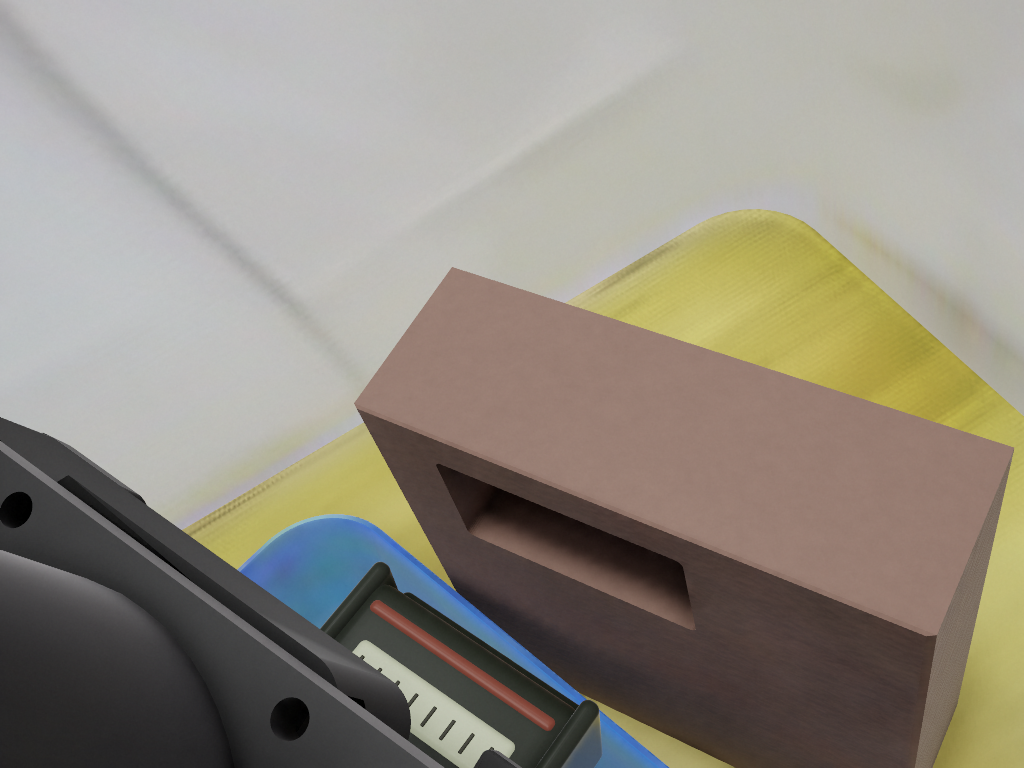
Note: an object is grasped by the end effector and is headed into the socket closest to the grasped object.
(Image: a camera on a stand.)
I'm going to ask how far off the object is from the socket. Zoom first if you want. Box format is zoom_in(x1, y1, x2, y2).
zoom_in(370, 208, 930, 768)
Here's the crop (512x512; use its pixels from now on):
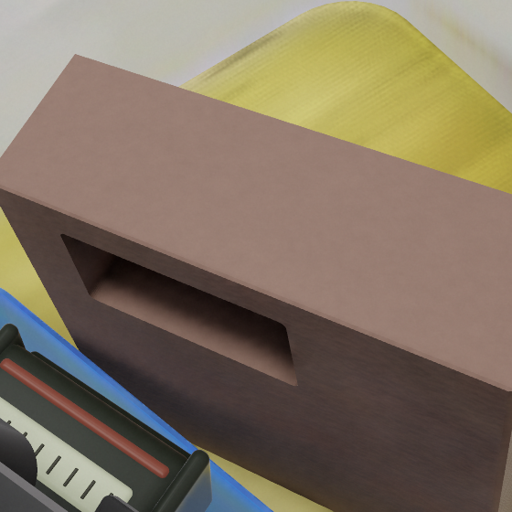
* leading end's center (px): (114,404)
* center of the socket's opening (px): (178,309)
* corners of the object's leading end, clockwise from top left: (11,316), (213,449), (216,492), (31,366)
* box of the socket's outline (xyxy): [58, 232, 298, 388]
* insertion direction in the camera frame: [0.50, -0.76, 0.42]
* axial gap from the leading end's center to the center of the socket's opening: 23.4 mm
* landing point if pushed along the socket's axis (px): (171,309)
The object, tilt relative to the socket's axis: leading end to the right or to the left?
right
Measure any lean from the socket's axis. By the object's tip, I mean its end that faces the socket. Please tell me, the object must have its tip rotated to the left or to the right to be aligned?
To the left.
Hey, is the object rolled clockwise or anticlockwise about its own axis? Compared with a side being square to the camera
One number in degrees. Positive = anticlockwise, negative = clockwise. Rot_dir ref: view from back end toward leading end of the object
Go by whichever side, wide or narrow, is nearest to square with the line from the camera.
17.6
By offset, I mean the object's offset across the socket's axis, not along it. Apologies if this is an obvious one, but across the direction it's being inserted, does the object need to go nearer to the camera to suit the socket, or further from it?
nearer
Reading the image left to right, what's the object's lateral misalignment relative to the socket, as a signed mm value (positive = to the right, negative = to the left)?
-1.4 mm
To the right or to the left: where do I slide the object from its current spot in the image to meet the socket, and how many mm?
To the right, 1.4 mm
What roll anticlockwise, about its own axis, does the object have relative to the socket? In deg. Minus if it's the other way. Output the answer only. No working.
-6.9
